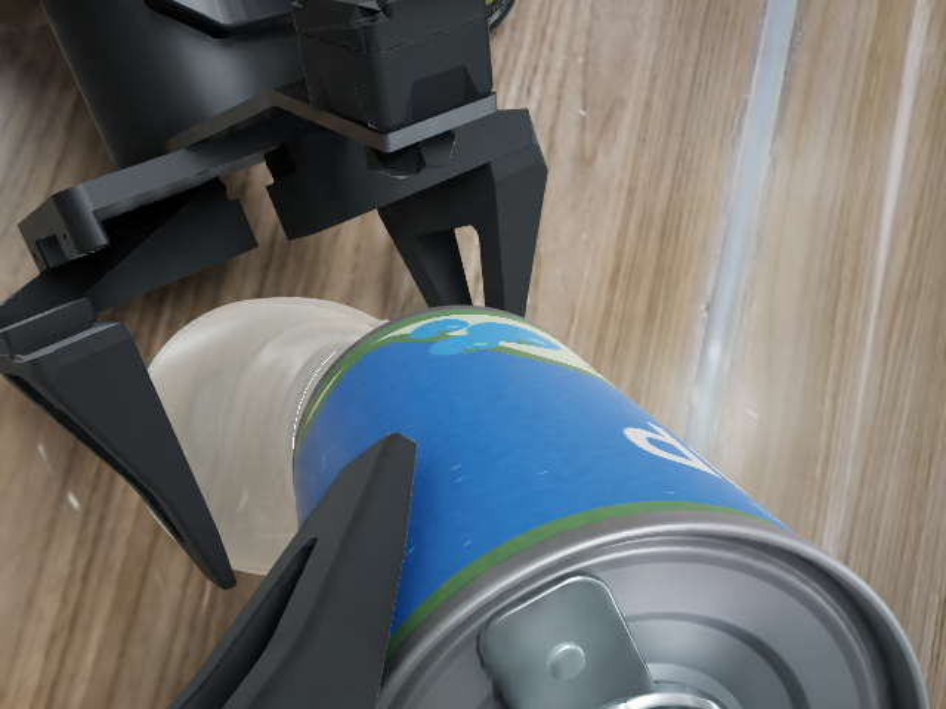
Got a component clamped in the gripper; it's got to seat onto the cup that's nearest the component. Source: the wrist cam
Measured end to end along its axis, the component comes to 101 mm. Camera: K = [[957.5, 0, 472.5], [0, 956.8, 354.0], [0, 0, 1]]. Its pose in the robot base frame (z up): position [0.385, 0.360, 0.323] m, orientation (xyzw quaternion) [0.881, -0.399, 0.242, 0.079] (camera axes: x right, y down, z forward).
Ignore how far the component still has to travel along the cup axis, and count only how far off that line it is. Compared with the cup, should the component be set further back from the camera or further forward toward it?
Further back

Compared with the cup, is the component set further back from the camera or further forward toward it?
Further forward

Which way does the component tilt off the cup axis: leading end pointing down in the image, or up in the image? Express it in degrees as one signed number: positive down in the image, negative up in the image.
-20

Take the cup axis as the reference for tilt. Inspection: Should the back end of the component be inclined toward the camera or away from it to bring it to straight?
The back end should be inclined 15° away from the camera.

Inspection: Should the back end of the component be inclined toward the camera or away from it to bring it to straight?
The back end should be inclined 15° away from the camera.

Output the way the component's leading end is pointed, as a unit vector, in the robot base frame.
[0.41, 0.00, -0.91]

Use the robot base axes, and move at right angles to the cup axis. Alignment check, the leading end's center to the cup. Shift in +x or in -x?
+x

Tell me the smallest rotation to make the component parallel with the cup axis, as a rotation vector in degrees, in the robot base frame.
[0, 24, 0]

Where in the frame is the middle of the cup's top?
(401, 441)

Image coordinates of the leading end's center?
(454, 460)

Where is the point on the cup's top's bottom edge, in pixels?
(391, 562)

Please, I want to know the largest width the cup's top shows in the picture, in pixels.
238

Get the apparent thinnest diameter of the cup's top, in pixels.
215

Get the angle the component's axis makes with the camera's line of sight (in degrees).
24

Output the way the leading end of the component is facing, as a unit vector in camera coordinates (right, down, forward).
[-0.21, -0.26, 0.94]

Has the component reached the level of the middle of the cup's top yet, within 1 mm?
no

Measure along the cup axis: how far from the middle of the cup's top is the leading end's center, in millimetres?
46.2 mm

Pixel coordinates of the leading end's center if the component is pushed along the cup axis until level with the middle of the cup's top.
(364, 452)
